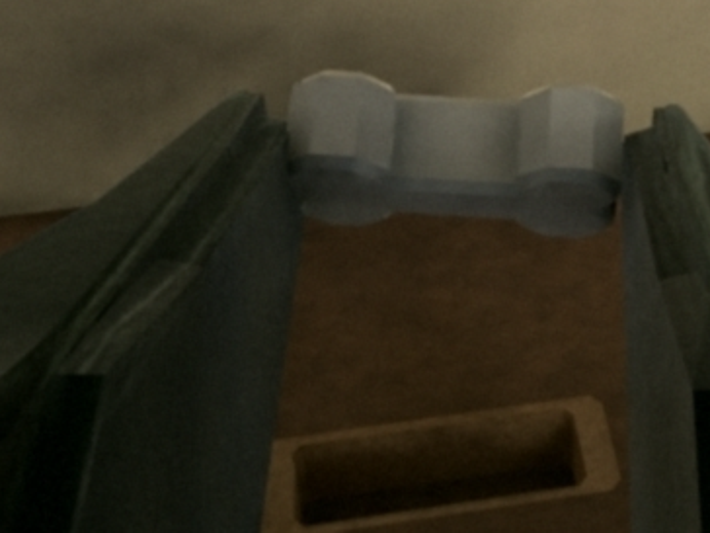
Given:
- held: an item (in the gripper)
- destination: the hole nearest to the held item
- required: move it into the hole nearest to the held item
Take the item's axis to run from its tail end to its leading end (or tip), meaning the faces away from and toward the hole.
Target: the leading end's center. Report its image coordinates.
[458, 188]

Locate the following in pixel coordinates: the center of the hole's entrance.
[438, 464]

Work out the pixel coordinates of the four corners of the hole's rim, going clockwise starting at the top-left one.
[291, 446], [571, 406], [589, 483], [294, 528]

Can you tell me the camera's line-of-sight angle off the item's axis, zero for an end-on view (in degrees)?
21°

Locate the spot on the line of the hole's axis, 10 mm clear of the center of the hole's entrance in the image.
[434, 407]

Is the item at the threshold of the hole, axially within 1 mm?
no

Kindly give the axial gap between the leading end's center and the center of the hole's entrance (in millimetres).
36.5 mm

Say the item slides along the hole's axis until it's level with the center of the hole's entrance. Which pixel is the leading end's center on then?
[470, 418]

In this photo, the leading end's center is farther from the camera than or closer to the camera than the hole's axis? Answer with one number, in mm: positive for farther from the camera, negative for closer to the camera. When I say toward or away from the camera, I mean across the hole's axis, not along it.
6.2

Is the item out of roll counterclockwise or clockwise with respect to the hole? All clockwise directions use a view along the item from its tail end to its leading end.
clockwise

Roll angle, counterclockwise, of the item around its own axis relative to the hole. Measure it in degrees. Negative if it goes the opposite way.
-12

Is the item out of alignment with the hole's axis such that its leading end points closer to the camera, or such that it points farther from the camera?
farther

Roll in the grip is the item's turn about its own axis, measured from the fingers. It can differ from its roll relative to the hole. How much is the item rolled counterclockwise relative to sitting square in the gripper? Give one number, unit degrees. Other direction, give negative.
-2
